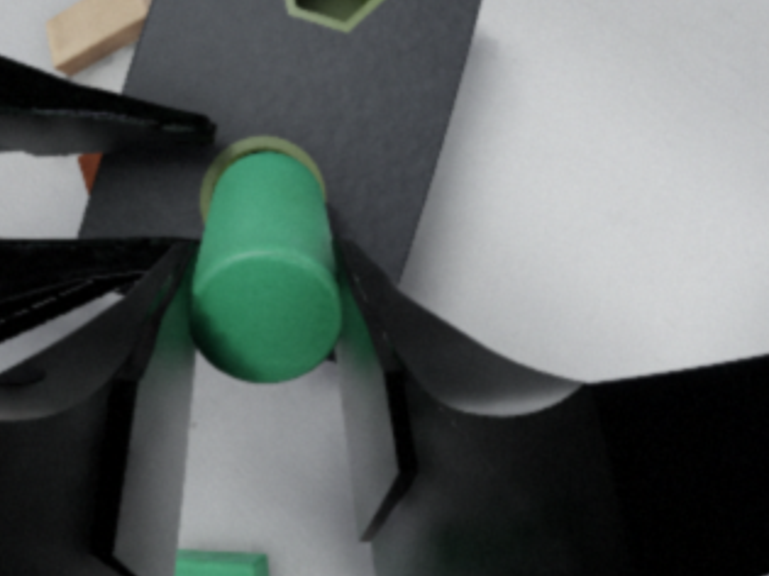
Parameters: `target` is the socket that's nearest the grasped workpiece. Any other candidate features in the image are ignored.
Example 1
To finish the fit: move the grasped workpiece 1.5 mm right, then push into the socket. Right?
No. That move goes the wrong way. Swing the grasped workpiece's back end 18° up in the image, pivoting on its leading end. Shift the grasped workpiece 1.5 mm left. Then guide it straight in.
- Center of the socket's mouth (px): (262, 200)
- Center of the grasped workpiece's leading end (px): (267, 204)
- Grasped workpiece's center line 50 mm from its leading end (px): (266, 292)
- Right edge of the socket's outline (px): (315, 199)
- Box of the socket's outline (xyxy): [211, 147, 314, 252]
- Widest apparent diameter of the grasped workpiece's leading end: 111 px
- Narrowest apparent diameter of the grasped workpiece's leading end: 104 px
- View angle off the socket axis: 3°
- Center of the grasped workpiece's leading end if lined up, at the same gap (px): (262, 203)
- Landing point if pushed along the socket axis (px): (267, 201)
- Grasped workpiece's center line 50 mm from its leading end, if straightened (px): (266, 218)
